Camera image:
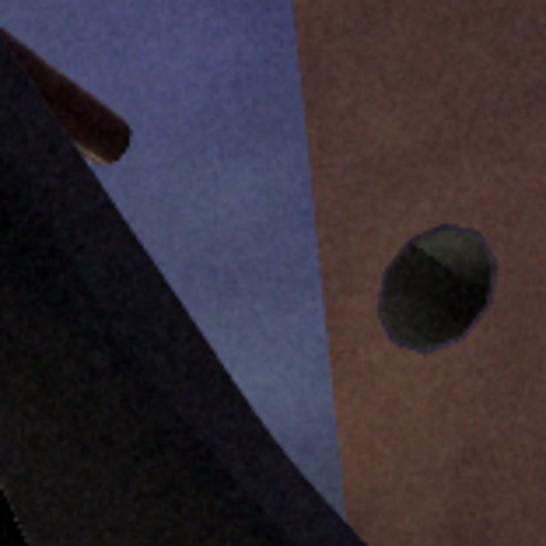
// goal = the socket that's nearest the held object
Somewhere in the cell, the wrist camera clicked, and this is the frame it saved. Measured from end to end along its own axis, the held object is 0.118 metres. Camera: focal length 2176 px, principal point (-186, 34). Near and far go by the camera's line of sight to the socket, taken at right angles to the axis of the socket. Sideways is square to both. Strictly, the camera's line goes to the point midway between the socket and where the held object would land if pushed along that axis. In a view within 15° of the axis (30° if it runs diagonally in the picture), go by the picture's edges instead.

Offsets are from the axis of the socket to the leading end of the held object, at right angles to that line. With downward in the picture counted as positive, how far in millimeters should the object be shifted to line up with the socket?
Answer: -3.7 mm
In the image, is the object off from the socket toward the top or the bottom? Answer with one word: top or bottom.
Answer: bottom
